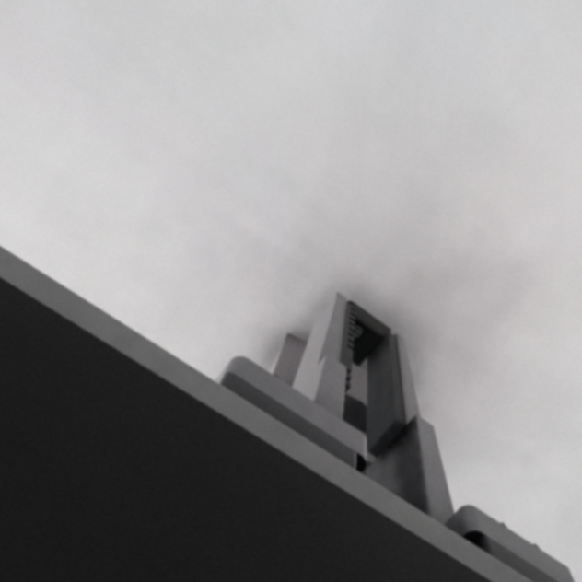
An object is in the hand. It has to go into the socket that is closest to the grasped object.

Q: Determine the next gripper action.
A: Tilt the object's tail end 10° left, pivoting on its leading end. Move the object 14 mm right and 9 mm to the near side. Then slide it straight in.
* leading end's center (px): x=337, y=354
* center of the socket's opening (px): x=351, y=410
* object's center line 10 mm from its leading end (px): x=355, y=334
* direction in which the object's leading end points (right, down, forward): [-0.63, 0.73, 0.28]

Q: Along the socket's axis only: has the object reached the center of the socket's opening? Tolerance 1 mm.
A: no
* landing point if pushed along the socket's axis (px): x=324, y=378
